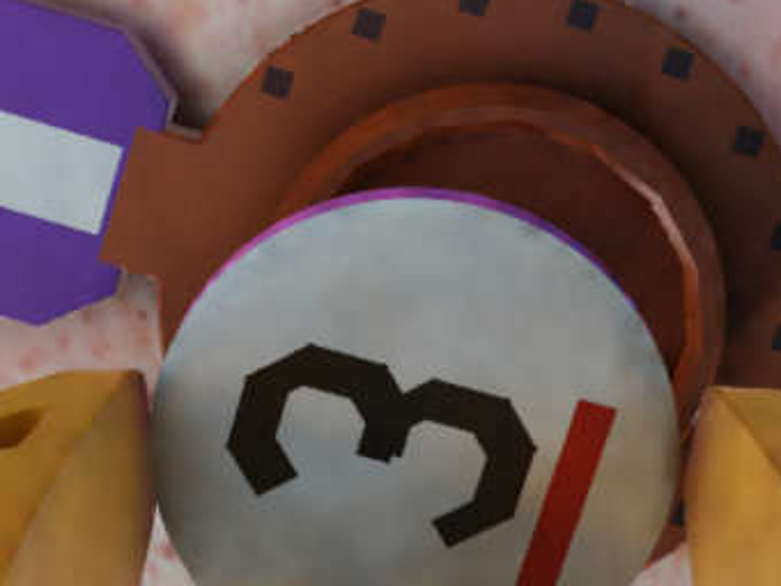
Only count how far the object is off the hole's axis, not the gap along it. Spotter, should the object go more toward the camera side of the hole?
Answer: No

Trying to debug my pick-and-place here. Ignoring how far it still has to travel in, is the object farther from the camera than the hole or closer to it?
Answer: Closer

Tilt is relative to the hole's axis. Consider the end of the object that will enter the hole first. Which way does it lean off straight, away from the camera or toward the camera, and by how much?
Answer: Toward the camera, 3°

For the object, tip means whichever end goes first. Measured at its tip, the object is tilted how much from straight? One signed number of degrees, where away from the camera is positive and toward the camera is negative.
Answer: -3°

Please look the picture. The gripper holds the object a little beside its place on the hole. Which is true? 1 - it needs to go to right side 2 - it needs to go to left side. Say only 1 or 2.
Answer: 1

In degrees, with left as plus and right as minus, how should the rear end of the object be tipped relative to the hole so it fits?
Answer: -2°

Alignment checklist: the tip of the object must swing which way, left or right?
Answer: left

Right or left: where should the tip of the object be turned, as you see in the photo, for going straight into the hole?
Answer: left
